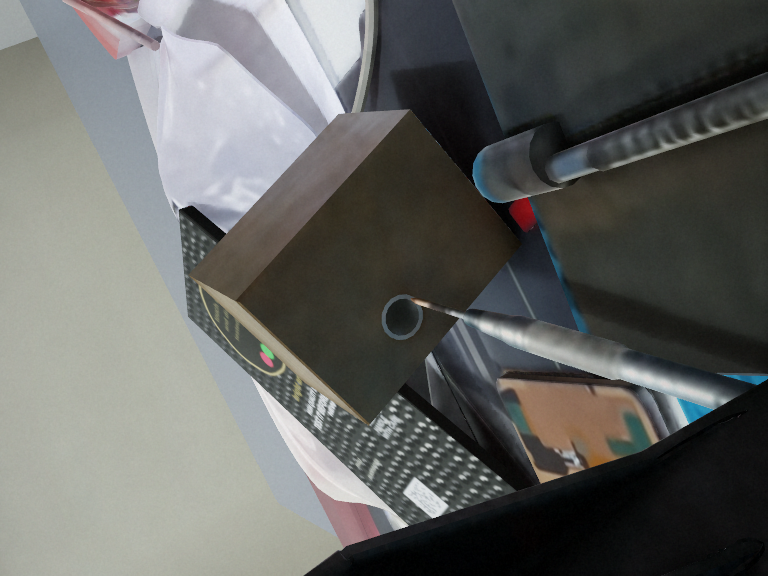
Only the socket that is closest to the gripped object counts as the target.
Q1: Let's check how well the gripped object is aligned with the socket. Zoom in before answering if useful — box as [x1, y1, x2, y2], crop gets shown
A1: [350, 240, 490, 380]
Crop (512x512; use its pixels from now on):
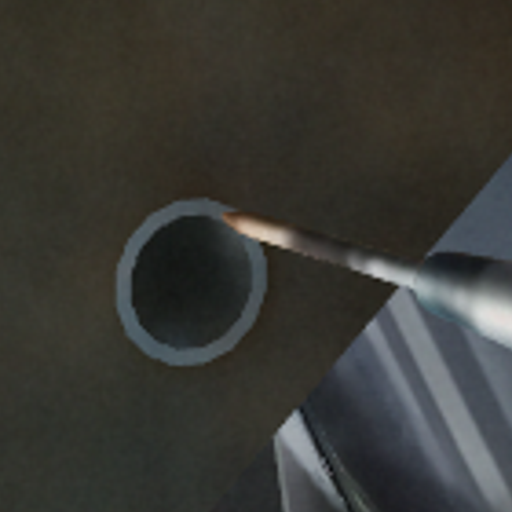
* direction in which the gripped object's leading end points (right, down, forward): [-0.52, -0.15, 0.84]
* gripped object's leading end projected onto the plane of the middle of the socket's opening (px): (211, 211)
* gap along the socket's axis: 2.0 mm
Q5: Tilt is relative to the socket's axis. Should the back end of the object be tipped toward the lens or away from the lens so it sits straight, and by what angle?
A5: Toward the lens, 5°
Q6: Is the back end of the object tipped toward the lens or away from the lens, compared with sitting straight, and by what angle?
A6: Away from the lens, 5°
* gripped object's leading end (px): (224, 216)
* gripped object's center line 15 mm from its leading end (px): (349, 253)
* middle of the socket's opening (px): (191, 282)
